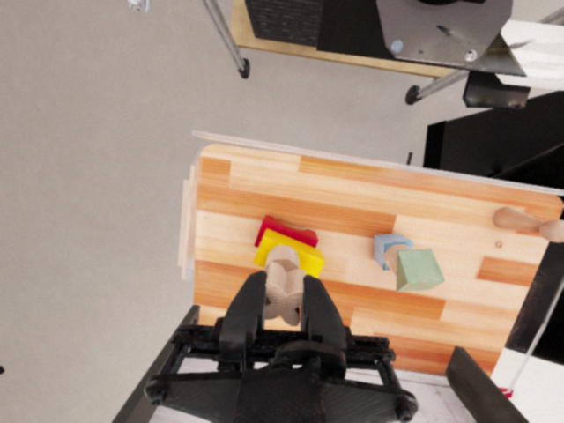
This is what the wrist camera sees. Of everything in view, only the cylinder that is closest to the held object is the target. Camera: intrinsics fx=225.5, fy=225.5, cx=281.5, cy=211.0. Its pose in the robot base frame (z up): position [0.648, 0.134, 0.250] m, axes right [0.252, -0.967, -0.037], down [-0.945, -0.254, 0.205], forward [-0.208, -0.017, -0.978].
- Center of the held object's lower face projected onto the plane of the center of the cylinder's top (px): [284, 268]
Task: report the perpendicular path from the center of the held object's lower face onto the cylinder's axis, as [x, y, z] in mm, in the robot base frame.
[-6.3, 0.6, 0.0]
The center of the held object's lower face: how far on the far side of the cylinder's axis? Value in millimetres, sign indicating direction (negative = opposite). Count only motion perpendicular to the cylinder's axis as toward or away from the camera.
-6.1
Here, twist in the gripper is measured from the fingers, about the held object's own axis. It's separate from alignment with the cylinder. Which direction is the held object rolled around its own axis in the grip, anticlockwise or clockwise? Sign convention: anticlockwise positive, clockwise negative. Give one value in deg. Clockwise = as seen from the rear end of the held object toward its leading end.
-10
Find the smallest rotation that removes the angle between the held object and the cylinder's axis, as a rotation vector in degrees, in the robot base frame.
[-1, 5, 0]
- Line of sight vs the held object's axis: 34 degrees
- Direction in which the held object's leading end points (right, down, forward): [0.03, -0.29, 0.96]
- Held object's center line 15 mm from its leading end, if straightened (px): [283, 293]
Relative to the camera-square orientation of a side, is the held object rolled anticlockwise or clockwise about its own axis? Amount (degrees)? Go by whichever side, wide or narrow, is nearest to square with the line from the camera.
Clockwise, 11 degrees
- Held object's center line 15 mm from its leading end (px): [283, 295]
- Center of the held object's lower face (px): [283, 281]
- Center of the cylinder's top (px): [281, 275]
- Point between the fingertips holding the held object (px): [284, 288]
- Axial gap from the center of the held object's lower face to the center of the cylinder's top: 19.8 mm
